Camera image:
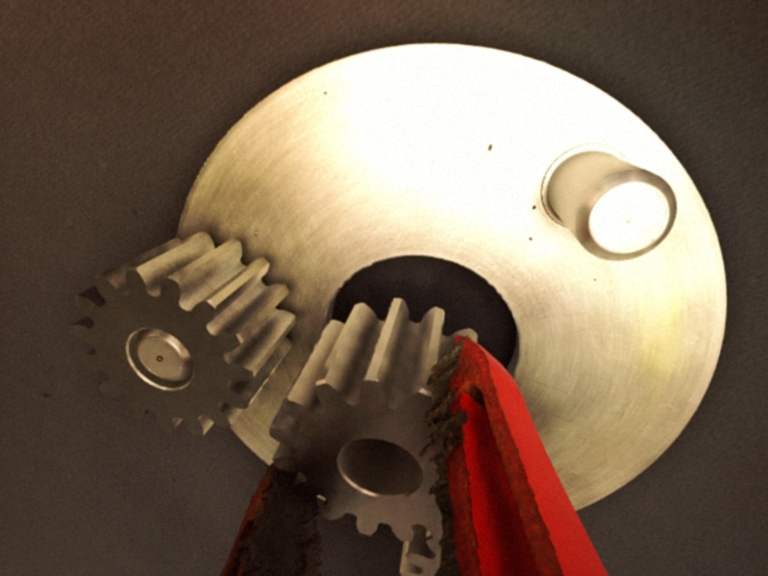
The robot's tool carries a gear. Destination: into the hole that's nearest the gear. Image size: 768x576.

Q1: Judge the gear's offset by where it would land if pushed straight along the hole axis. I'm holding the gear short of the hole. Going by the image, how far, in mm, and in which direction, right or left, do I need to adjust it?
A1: 2 mm, right
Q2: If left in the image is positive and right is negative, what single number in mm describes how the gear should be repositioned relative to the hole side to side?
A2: -2 mm
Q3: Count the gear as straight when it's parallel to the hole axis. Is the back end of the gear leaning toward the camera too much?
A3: No
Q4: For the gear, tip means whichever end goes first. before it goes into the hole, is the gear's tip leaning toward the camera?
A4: yes
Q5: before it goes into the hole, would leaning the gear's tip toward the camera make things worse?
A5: yes
